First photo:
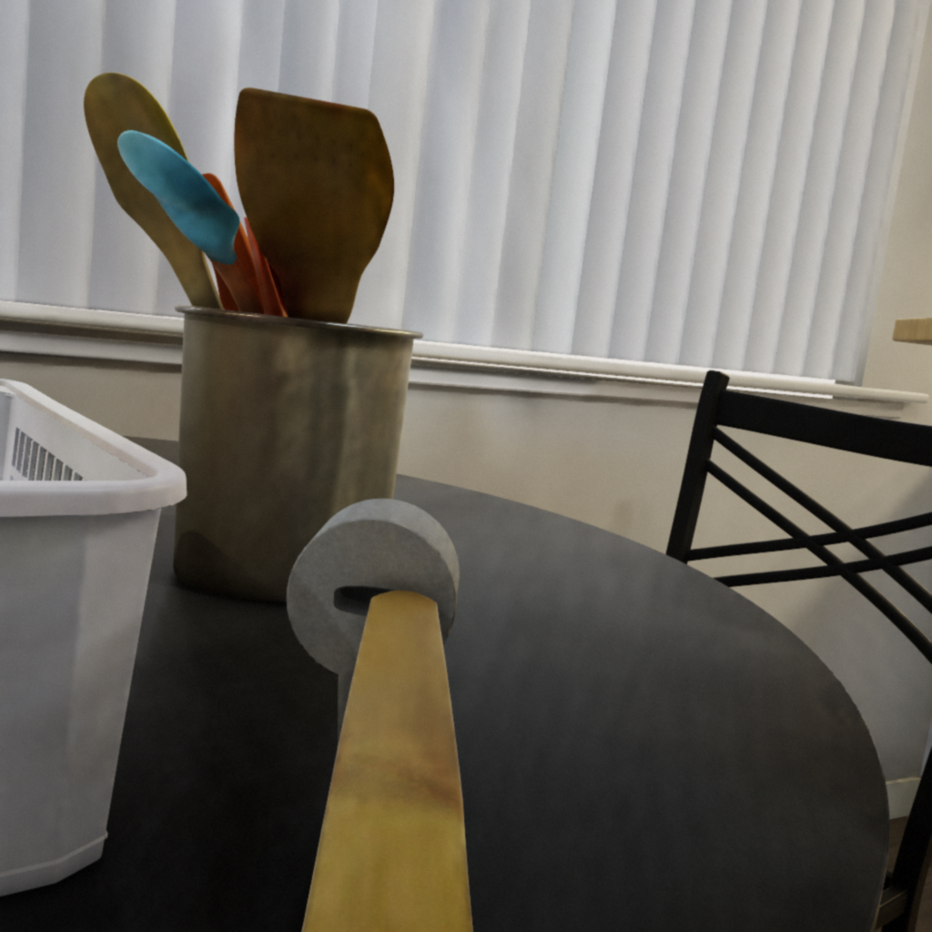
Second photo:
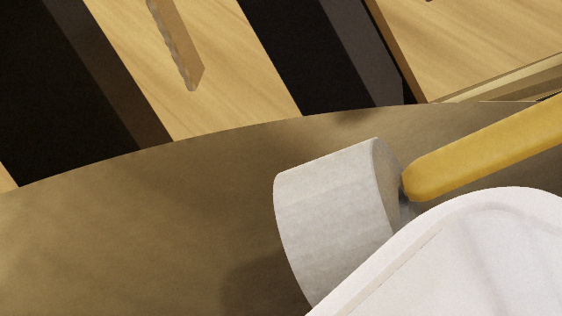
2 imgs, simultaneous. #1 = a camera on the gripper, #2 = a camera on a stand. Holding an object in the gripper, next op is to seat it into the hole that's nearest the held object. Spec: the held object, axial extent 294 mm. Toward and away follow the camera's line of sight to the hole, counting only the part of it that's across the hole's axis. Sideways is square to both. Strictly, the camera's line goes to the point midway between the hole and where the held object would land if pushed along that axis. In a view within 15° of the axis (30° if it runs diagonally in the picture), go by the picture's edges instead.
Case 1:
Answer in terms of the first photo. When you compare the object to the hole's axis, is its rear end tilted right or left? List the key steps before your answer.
Leading end at (403, 600)
50 mm back along its center line: (399, 659)
If it were straight, that would be at (385, 657)
The difference has a component of 14.2 px right
At about 4.01 px/mm, that's 14.2 / 4.01 = 3.5 mm
Its rear end leans asin(3.5 / 50) = 4° that way, so its leading end points left
So: Right

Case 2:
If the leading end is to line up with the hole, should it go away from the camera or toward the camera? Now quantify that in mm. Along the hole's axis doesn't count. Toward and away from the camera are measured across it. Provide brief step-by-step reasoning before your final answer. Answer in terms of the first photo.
The first photo: leading end at (403, 600), hole at (370, 601)
The second photo: leading end at (405, 186), hole at (404, 213)
Let g be the gap along the axis, d the offset away from the first photo's camera, and s the offset to the right in the first photo
s ≈ 9.2 mm
In the first photo it looks -4.4 mm out along the axis: 0.31 g + 0.95 d - 0.05 s = -4.4
In the second photo it looks 3.3 mm out along the axis: 0.98 g + 0.08 d + 0.2 s = 3.3
Solving: g = 1.9 mm, d = -4.8 mm
So: 4.8 mm away

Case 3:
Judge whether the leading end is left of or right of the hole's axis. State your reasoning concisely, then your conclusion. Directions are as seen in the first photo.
Leading end at (403, 600), hole at (370, 601)
Gap along the axis ≈ 1.9 mm
Pushed straight in, it lands at (404, 598)
Its miss has a component of 30.1 px right
Scale that way ≈ 3.28 px/mm
Offset = 30.1 / 3.28 = 9.2 mm
So: Right
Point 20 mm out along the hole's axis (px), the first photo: (361, 621)
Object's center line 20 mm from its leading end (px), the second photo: (463, 163)
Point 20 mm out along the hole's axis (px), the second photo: (462, 192)
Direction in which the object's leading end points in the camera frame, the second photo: [-0.90, 0.38, 0.21]
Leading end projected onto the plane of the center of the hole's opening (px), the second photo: (400, 188)

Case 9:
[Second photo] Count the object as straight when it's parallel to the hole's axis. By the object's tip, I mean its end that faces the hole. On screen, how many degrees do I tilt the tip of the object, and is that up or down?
2°, up

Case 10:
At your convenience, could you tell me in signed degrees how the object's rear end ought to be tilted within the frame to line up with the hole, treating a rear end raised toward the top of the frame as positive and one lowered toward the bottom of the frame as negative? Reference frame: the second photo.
-2°
